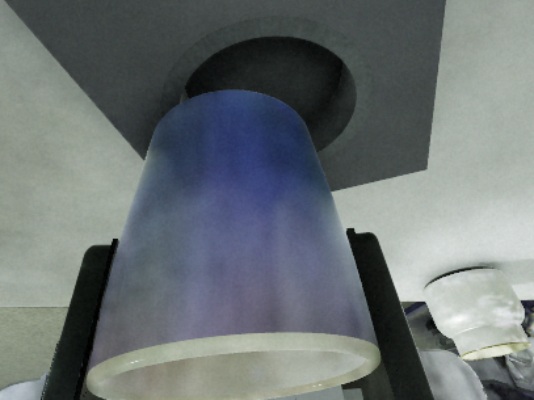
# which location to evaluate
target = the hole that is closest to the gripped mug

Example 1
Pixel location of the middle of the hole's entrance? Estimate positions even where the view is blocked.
(269, 113)
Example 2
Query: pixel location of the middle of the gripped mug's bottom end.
(232, 145)
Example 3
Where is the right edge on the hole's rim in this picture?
(355, 105)
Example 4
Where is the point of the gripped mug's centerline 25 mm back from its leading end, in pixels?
(234, 208)
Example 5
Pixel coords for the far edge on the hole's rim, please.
(271, 167)
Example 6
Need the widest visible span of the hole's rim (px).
178
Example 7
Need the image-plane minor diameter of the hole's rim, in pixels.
129
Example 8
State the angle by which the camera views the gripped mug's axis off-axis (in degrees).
49
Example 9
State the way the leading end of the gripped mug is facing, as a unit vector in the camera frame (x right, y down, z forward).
[-0.07, -0.69, 0.72]
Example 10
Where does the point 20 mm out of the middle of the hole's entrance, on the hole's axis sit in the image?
(276, 160)
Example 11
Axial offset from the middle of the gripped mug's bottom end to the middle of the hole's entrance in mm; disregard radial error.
2 mm
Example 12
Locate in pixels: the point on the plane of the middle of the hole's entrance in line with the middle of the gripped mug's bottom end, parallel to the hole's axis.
(232, 140)
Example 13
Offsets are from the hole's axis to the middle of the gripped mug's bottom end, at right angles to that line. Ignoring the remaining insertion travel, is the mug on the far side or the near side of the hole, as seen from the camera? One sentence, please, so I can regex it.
It is on the far side.
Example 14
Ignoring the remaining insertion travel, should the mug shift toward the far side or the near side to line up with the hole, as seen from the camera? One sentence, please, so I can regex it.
It should shift toward the near side.
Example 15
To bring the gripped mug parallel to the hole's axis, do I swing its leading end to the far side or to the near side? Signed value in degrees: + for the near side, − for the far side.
0
